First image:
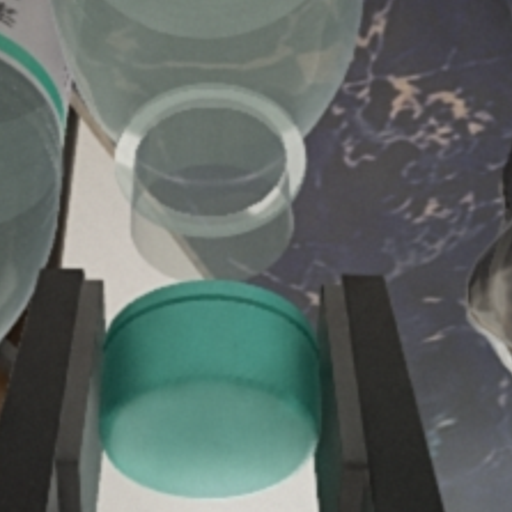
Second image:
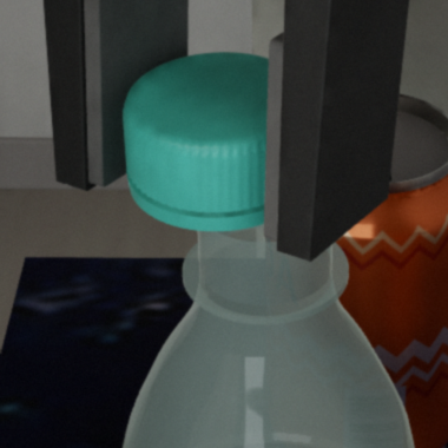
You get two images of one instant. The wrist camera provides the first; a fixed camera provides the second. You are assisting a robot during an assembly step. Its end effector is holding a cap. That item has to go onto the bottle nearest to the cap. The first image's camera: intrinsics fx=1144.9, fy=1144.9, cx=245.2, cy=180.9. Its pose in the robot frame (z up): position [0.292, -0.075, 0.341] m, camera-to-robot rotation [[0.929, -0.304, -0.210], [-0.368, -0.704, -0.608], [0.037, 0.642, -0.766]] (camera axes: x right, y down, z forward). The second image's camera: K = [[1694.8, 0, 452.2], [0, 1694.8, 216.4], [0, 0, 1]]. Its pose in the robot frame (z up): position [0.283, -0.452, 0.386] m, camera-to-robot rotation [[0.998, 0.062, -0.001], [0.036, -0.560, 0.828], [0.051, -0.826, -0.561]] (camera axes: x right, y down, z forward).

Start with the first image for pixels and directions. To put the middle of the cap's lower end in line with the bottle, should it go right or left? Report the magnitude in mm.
Right, 1 mm
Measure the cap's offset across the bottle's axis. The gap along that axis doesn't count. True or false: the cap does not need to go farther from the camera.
True
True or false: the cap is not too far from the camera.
False
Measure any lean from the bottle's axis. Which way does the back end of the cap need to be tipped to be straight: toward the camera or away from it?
The back end needs to be tipped toward the camera.
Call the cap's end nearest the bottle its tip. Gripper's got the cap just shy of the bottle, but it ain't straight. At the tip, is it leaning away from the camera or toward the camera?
Toward
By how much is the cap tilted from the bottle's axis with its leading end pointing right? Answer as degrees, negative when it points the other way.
1
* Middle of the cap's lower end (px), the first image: (210, 352)
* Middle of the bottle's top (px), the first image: (210, 168)
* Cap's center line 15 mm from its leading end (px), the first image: (209, 433)
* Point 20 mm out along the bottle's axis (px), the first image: (212, 251)
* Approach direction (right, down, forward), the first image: [-0.04, -0.64, 0.77]
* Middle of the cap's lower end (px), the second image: (223, 175)
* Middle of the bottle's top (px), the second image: (265, 265)
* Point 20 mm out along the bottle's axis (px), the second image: (264, 178)
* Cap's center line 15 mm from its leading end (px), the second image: (217, 104)
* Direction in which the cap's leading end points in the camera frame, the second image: [-0.01, 0.81, 0.59]
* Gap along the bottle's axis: 28 mm
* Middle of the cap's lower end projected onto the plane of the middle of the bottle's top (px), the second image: (227, 302)
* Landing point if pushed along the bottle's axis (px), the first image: (208, 229)
